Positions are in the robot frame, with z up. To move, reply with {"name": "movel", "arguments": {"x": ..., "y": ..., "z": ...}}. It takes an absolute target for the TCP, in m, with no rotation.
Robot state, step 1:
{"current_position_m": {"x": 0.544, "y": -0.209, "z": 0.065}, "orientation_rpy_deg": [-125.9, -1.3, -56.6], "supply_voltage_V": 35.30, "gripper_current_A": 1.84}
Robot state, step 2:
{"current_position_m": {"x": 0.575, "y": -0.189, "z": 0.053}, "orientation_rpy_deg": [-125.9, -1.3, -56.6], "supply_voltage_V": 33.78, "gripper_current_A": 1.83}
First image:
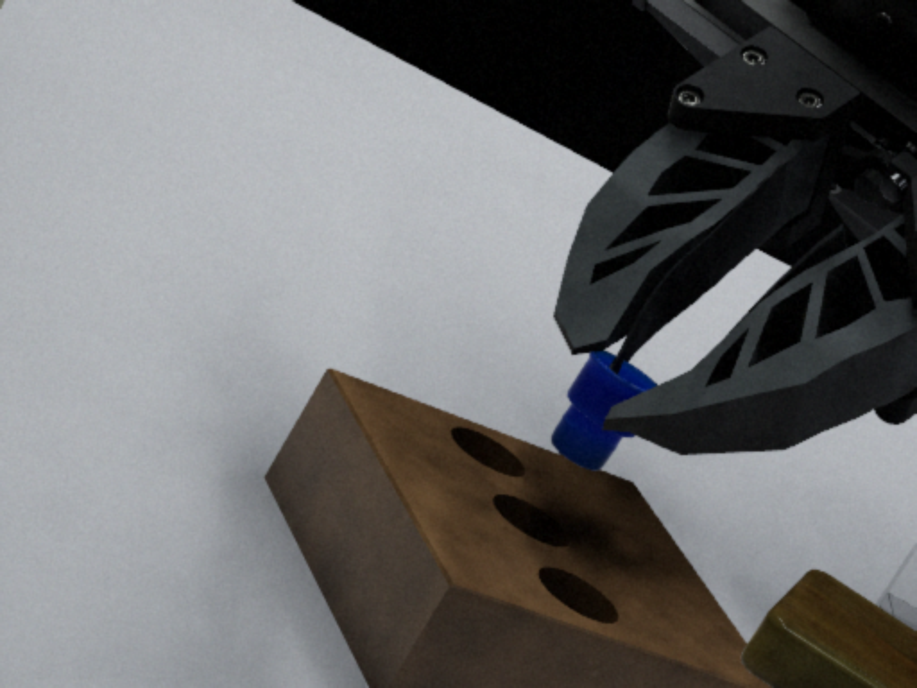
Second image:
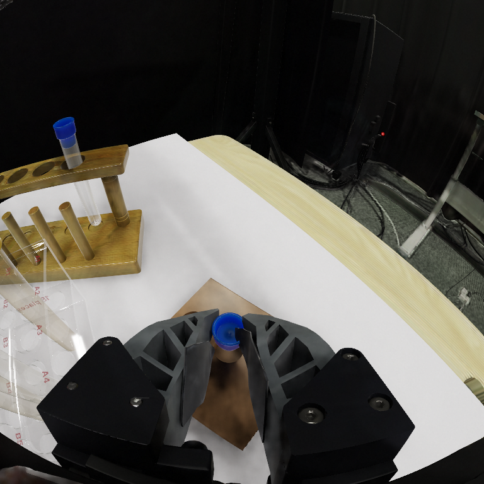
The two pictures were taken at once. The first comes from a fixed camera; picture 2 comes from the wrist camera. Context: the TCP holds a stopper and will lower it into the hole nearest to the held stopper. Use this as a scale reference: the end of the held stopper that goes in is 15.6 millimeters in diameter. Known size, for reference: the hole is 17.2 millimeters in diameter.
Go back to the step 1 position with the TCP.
{"name": "movel", "arguments": {"x": 0.544, "y": -0.209, "z": 0.065}}
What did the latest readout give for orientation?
[-125.9, -1.3, -56.6]
